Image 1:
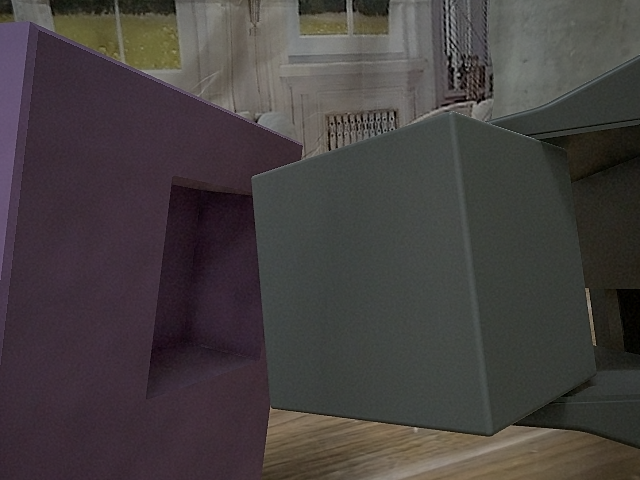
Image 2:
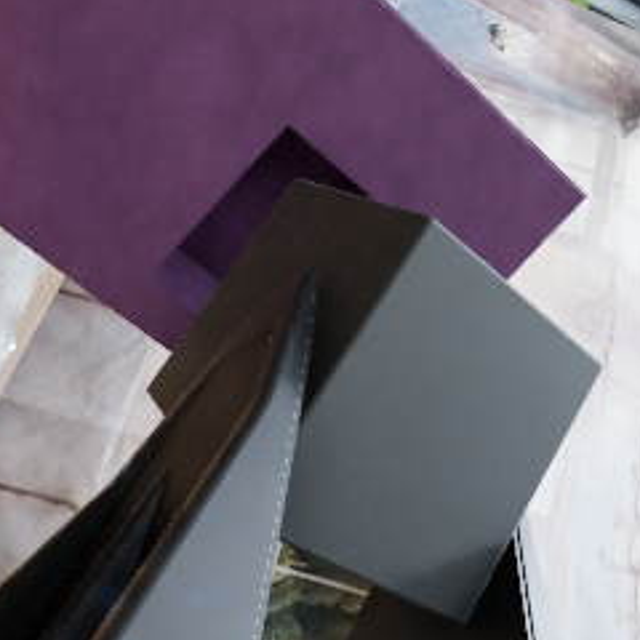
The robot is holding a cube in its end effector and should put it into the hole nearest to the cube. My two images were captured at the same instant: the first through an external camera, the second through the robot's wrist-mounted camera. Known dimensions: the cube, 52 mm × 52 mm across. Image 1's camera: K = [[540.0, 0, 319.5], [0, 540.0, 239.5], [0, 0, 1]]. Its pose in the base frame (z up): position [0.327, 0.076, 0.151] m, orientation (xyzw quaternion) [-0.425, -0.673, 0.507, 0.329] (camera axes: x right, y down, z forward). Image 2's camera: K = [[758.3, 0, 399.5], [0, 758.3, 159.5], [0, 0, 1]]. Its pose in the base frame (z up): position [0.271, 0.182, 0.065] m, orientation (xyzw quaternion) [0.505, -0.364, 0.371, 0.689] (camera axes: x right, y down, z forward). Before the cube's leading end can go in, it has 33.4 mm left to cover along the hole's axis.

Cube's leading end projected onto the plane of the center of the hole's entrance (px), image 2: (308, 282)
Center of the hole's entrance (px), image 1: (223, 283)
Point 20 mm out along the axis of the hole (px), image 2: (297, 296)
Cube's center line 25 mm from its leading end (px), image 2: (367, 376)
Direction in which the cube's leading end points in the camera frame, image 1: [-0.72, 0.13, 0.68]
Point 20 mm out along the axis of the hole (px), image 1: (286, 295)
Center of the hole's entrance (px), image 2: (296, 266)

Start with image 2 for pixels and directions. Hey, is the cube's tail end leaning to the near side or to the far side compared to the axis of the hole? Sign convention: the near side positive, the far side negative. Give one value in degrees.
5

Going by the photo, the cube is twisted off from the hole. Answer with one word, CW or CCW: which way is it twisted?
CCW
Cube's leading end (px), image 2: (312, 338)
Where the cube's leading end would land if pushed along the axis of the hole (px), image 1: (228, 265)

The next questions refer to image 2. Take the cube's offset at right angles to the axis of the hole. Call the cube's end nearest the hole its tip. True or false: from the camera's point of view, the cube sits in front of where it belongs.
False

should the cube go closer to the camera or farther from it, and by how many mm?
closer to the camera, 5 mm
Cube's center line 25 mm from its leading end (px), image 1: (418, 275)
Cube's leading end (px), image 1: (336, 283)
